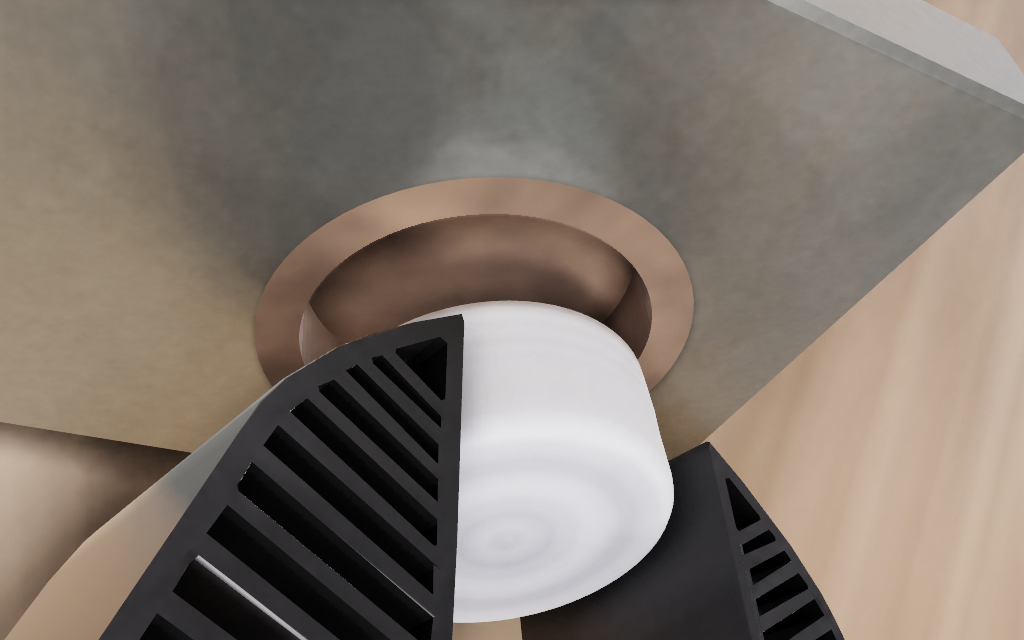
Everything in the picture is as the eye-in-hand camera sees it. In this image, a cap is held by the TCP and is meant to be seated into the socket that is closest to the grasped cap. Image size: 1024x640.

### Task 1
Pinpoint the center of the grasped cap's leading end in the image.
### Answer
(484, 418)

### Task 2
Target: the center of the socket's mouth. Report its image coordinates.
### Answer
(478, 342)

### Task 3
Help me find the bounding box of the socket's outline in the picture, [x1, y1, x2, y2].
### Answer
[299, 214, 652, 439]

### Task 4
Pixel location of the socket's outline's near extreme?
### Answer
(465, 215)

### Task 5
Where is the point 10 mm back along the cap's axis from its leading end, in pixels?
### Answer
(500, 506)

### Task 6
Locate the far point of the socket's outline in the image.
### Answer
(488, 437)

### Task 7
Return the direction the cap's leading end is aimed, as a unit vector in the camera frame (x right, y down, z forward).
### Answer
[-0.16, -0.70, 0.70]

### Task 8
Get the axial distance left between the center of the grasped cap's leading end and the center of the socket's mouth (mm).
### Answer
3.1 mm

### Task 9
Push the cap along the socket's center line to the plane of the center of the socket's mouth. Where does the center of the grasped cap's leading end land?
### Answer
(481, 392)

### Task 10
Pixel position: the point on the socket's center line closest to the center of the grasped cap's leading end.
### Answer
(481, 369)

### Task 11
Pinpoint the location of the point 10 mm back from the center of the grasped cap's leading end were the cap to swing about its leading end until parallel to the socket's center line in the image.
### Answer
(494, 512)

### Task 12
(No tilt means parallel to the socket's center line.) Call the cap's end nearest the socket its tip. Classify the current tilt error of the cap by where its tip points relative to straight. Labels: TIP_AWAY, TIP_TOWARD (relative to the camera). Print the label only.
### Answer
TIP_AWAY

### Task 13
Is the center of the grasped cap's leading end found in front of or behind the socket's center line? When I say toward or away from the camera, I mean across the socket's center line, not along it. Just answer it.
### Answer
behind

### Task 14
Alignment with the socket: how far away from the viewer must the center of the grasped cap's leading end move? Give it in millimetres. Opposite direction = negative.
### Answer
-7.9

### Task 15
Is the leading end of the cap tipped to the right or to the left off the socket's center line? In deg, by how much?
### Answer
left, 3°
